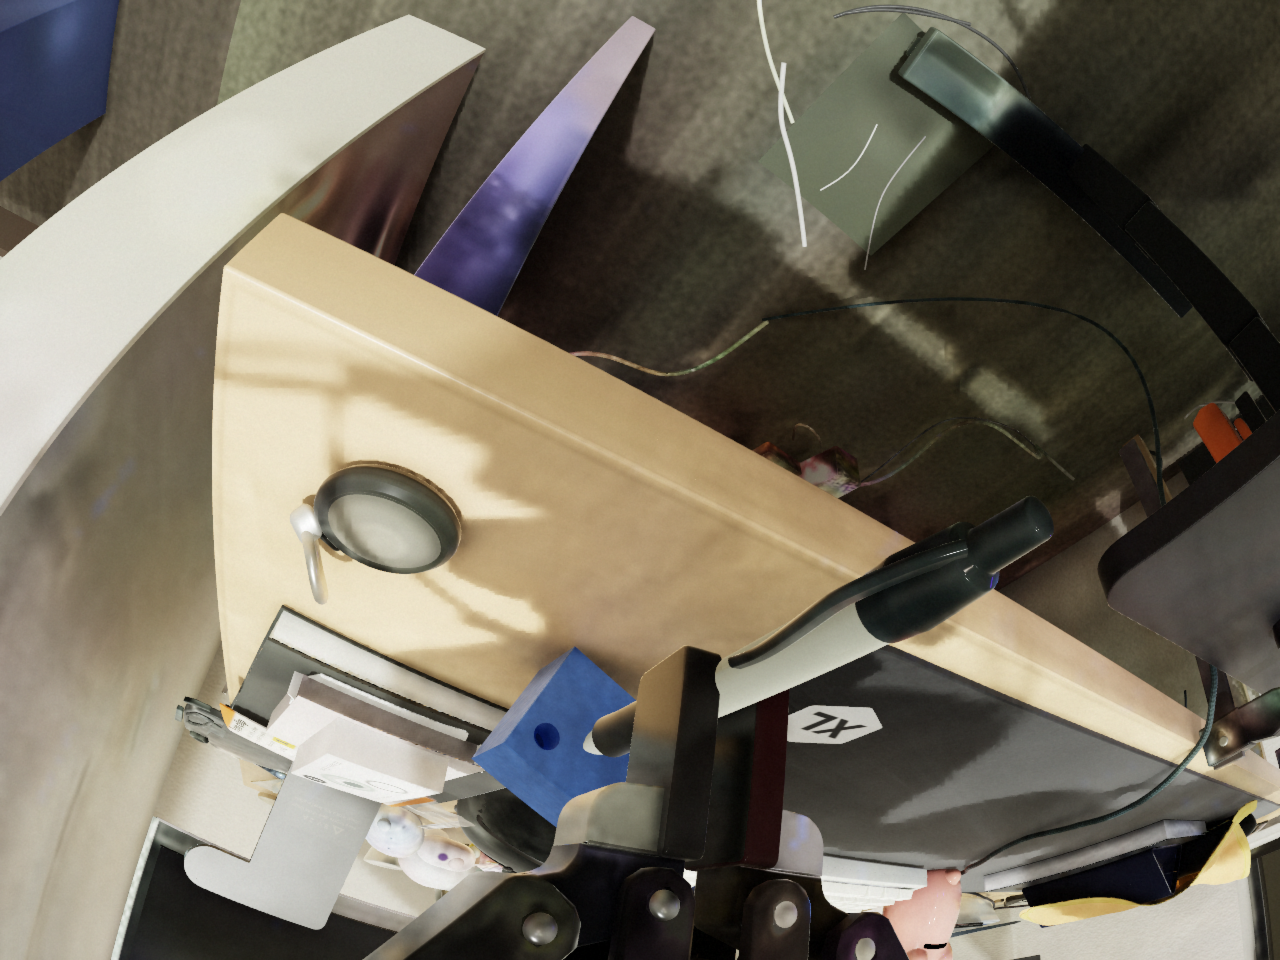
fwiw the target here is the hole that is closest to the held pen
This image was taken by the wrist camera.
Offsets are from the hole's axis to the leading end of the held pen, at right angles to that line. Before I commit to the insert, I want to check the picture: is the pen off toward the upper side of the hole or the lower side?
It's off toward the lower side in the picture.
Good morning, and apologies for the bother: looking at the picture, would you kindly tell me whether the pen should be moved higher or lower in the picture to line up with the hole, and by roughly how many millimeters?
Higher, by 7.6 mm
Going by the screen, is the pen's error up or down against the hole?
The error is down on the screen.
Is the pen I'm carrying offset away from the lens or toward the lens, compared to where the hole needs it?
It's offset away from the lens.
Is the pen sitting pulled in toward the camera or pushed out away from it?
Pushed out away from the camera, 0.8 mm.
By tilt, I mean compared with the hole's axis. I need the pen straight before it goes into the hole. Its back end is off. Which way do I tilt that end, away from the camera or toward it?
Away from the camera.
